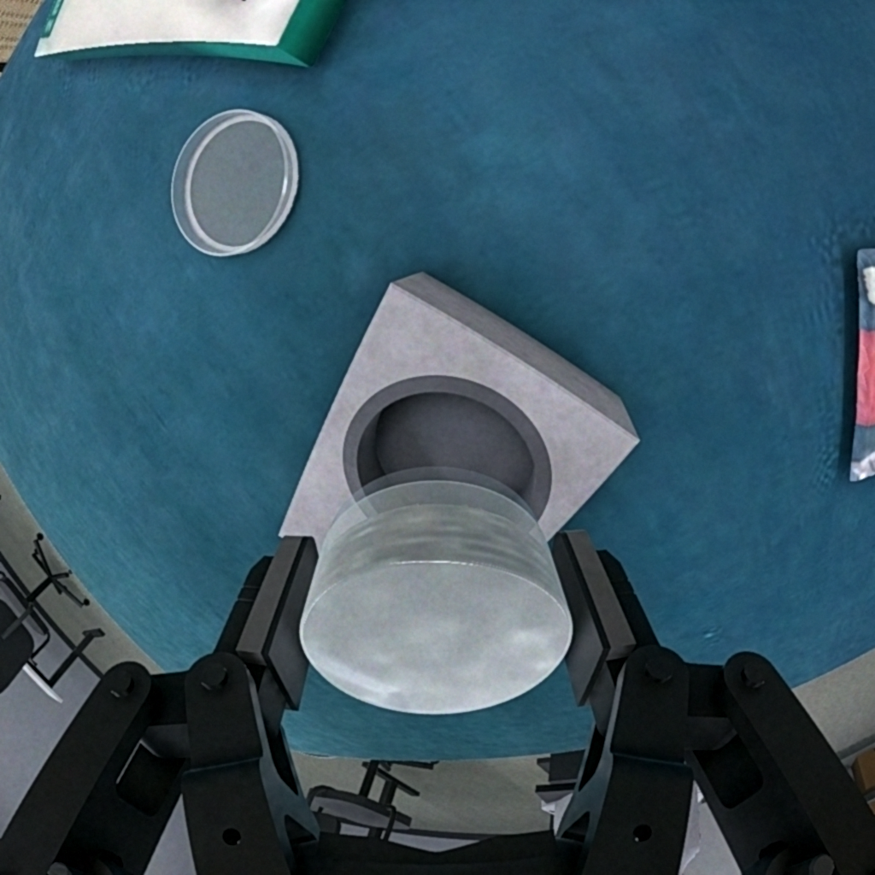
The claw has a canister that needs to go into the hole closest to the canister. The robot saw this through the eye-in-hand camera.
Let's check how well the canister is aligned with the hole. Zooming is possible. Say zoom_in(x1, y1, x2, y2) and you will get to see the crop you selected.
zoom_in(220, 250, 680, 710)
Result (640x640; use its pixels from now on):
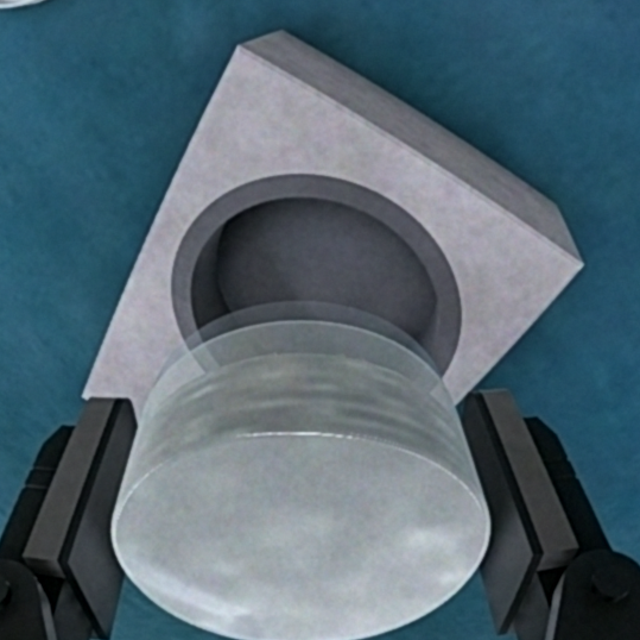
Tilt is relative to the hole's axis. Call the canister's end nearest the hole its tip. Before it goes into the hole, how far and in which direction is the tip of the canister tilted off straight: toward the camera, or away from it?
3° away from the camera
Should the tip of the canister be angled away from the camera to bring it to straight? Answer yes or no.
no
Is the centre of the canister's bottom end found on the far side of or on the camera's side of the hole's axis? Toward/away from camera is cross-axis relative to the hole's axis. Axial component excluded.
Far side
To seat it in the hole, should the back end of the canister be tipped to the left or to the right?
left
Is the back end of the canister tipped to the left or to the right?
right
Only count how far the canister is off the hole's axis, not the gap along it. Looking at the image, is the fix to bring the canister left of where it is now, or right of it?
The fix is to bring it left.
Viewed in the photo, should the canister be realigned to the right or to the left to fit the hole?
Left
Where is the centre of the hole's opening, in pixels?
[310, 317]
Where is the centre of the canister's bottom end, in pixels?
[299, 429]
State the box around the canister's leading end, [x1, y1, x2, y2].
[150, 301, 447, 521]
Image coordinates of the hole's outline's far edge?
[280, 406]
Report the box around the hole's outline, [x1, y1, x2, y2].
[191, 196, 438, 414]
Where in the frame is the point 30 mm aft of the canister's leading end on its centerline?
[301, 562]
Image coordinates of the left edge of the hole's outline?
[192, 275]
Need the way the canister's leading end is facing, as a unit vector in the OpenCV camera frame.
[-0.01, -0.45, 0.89]
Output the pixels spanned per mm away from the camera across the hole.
3.7
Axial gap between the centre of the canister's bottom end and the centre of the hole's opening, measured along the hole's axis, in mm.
32 mm
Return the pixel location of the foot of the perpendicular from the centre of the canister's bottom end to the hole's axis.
[275, 408]
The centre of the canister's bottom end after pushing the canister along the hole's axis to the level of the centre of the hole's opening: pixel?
[329, 336]
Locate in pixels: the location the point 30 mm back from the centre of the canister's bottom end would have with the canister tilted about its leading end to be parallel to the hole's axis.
[256, 558]
